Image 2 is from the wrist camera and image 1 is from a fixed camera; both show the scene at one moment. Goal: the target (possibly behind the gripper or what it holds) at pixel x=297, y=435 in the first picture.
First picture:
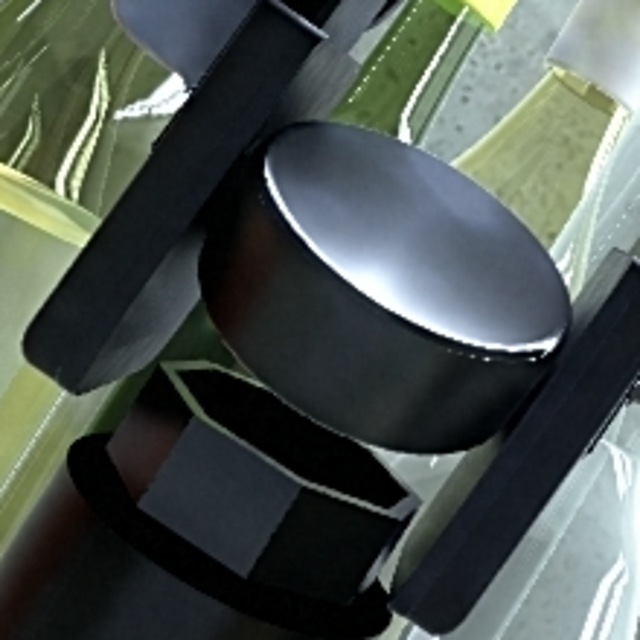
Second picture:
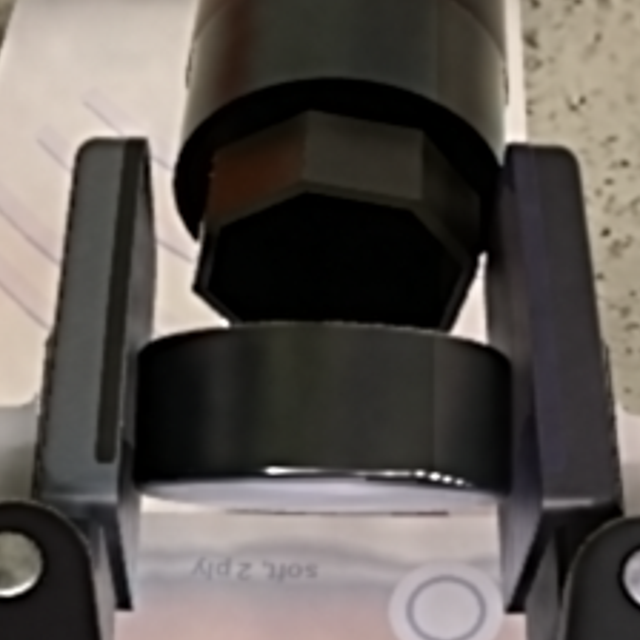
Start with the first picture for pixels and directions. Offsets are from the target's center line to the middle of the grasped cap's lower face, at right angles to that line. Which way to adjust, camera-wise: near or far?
Near.

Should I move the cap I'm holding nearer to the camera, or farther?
I should move it nearer.

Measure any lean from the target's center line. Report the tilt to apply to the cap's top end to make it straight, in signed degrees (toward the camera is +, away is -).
-26.0°

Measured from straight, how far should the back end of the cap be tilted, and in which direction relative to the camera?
26.0°, away from the camera
